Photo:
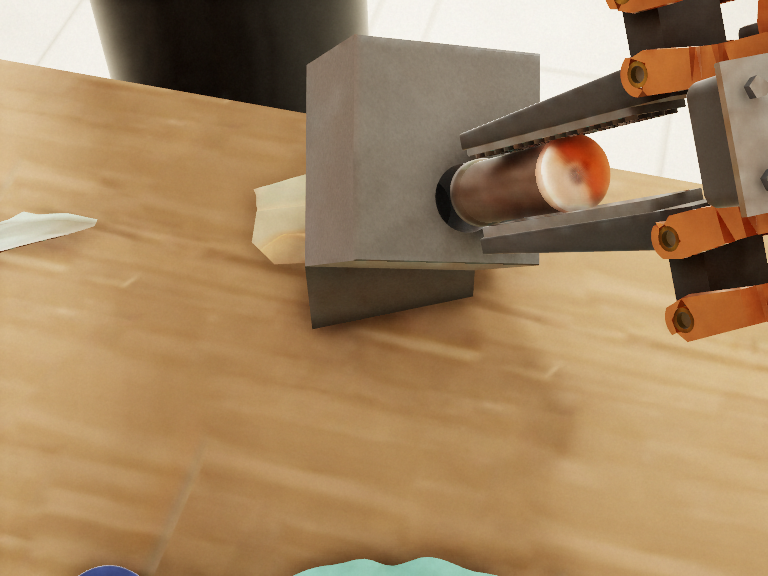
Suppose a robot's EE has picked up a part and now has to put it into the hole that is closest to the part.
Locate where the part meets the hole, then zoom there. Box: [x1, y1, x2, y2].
[390, 80, 640, 330]
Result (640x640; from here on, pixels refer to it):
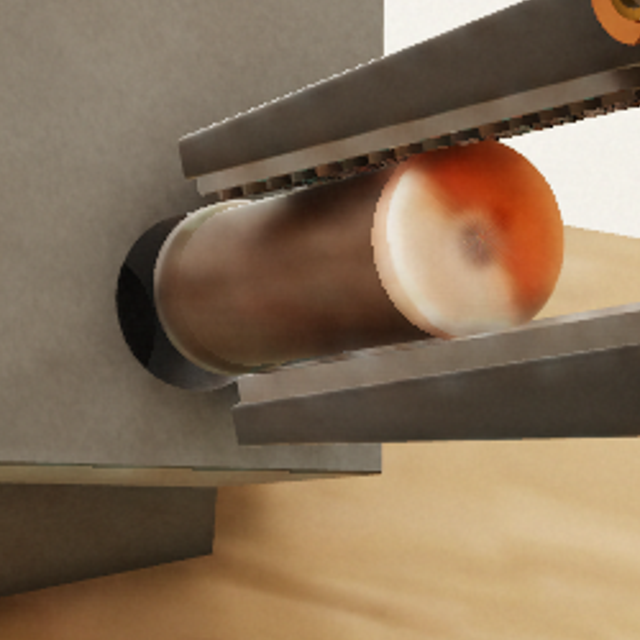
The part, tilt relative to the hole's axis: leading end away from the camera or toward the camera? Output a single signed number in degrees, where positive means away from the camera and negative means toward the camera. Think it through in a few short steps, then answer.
Leading end at (229, 290)
50 mm back along its center line: (438, 246)
If it were straight, that would be at (444, 243)
The difference has a component of 6.3 px toward the camera
At about 8.24 px/mm, that's 6.3 / 8.24 = 0.8 mm
Its rear end leans asin(0.8 / 50) = 1° that way, so its leading end points away from the camera
Final answer: 1
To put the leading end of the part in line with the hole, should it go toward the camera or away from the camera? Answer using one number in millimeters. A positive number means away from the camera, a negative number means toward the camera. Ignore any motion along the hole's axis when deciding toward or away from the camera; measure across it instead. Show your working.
Leading end at (229, 290), hole at (196, 302)
Gap along the axis ≈ 6.5 mm
Pushed straight in, it lands at (205, 295)
Its miss has a component of 10.2 px away from the camera
Scale that way ≈ 7.3 px/mm
Offset = 10.2 / 7.3 = 1.4 mm
Final answer: -1.4
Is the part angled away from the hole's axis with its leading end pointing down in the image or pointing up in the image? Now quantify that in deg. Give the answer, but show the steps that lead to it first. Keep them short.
Leading end at (229, 290)
50 mm back along its center line: (438, 246)
If it were straight, that would be at (444, 243)
The difference has a component of 1.1 px down in the image
At about 9.55 px/mm, that's 1.1 / 9.55 = 0.1 mm
Its rear end leans asin(0.1 / 50) = 0° that way
Final answer: 0°
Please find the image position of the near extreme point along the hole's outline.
(118, 319)
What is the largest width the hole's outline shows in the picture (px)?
178 px
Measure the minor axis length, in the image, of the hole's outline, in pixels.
158 px
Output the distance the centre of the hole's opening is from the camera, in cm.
36.1 cm
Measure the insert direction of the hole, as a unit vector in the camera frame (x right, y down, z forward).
[-0.37, 0.02, 0.93]
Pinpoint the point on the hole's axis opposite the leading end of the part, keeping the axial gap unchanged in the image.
(220, 297)
